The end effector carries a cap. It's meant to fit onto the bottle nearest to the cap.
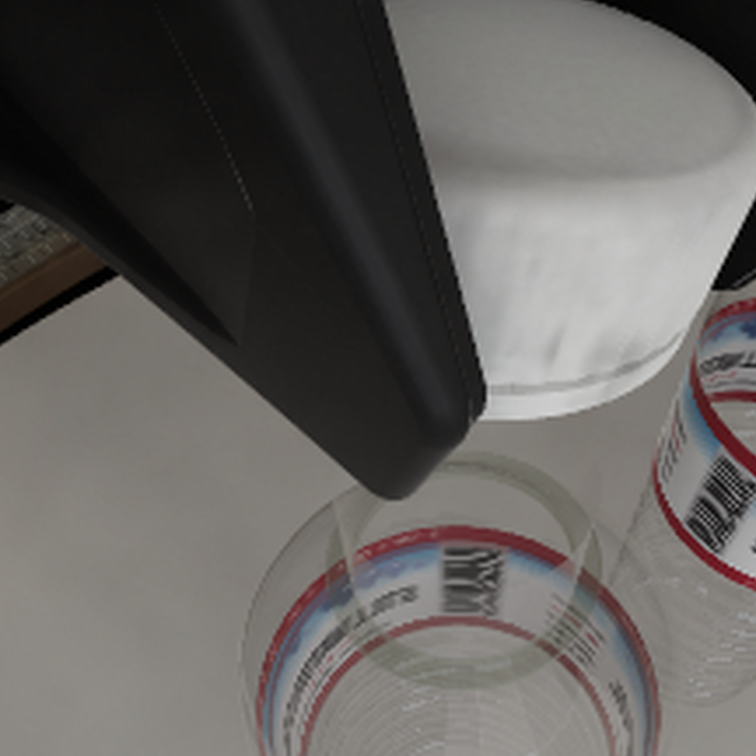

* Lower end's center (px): (482,253)
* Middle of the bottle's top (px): (464,554)
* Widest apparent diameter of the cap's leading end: 432 px
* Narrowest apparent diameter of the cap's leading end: 275 px
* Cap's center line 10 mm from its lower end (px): (504,131)
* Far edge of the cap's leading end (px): (491,143)
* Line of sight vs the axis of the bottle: 32°
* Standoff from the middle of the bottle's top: 38 mm
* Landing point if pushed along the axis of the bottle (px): (466,553)
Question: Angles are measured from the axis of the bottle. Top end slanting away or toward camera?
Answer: toward
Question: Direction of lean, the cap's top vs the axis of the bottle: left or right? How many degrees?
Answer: Right, 4°
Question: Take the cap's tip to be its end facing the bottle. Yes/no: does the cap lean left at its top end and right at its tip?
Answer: no
